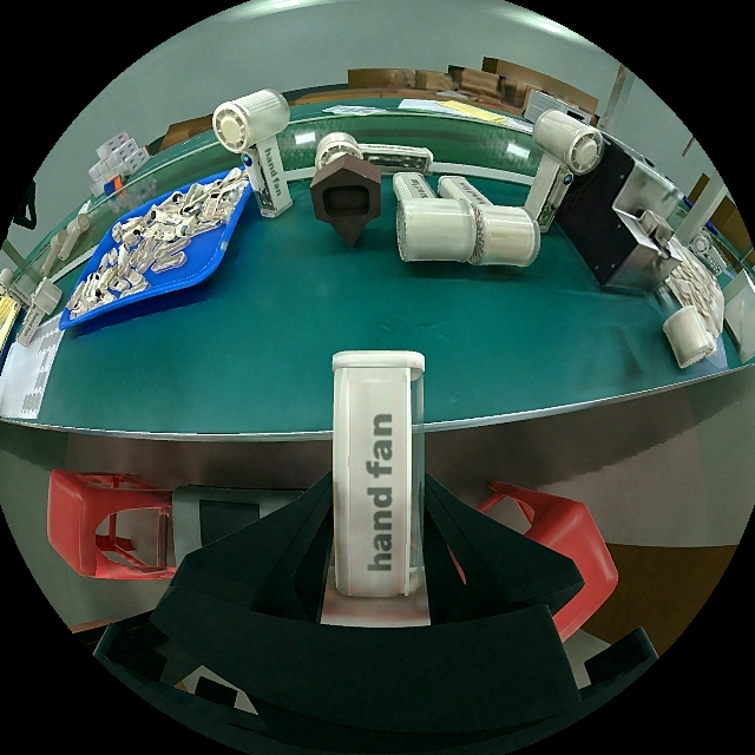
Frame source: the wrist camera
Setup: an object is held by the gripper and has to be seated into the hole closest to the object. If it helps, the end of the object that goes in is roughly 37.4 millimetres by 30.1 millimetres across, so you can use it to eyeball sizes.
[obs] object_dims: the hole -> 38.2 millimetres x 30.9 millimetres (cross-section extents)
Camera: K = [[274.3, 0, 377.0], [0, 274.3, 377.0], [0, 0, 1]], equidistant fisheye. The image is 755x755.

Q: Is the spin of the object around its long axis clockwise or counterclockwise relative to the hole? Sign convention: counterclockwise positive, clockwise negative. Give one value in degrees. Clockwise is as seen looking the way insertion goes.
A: -1.0
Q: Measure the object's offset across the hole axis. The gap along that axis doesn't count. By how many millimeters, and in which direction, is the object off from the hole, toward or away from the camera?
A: 16.9 mm toward the camera
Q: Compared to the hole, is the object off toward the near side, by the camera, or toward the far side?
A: Toward the near side, 16.9 mm.
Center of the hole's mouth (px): (346, 201)
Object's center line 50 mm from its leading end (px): (378, 477)
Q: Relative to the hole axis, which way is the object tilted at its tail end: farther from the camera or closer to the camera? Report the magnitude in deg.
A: Farther, 11.7°
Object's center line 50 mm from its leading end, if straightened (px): (378, 479)
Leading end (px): (378, 360)
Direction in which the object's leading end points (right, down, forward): [0.00, -0.98, 0.20]
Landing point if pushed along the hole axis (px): (377, 186)
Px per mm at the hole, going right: 1.2
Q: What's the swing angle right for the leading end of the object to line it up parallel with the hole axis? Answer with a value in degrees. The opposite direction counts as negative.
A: 1.1
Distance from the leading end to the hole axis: 29.3 mm
